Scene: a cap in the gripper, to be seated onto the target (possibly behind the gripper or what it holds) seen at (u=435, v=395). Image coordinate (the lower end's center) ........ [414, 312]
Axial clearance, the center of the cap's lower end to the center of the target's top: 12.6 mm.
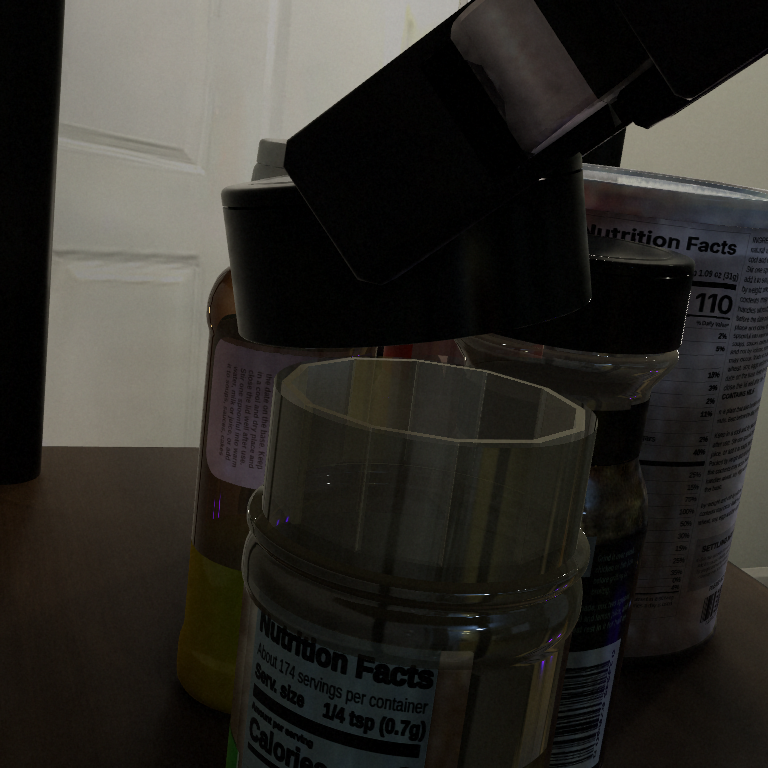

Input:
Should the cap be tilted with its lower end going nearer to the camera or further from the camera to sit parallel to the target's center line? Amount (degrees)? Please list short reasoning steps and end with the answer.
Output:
If it were straight, the cap would be seen about 80° from end-on
It's seen about 81° from end-on
Its back end leans 81 - 80 = 1° further from the camera, so its lower end points nearer to the camera
Answer: further, 1 degree
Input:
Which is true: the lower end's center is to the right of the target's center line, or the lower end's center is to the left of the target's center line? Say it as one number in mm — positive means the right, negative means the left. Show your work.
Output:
Lower end at [414, 312], target at [435, 395]
Gap along the axis ≈ 12.6 mm
Pushed straight on, it lands at [403, 390]
Its miss has a component of 32.2 px to the left
Scale that way ≈ 6.38 px/mm
Offset = 32.2 / 6.38 = 5.0 mm
Answer: -5.0
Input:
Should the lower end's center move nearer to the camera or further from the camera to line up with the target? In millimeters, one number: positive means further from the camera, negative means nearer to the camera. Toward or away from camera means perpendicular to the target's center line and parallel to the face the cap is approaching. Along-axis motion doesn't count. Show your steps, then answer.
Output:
Lower end at [414, 312], target at [435, 395]
Gap along the axis ≈ 12.6 mm
Pushed straight on, it lands at [403, 390]
Its miss has a component of 0.7 px further from the camera
Scale that way ≈ 1.58 px/mm
Offset = 0.7 / 1.58 = 0.4 mm
Answer: -0.4
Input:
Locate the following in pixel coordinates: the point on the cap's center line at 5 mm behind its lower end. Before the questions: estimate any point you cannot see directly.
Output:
[410, 280]
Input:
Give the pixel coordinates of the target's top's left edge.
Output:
[282, 375]
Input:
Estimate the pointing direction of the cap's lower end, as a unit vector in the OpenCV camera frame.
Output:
[0.10, 0.97, 0.21]
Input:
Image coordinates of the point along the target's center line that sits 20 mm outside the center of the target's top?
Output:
[452, 269]
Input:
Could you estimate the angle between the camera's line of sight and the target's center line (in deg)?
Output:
76 degrees
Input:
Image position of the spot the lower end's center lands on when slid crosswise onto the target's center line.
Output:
[446, 316]
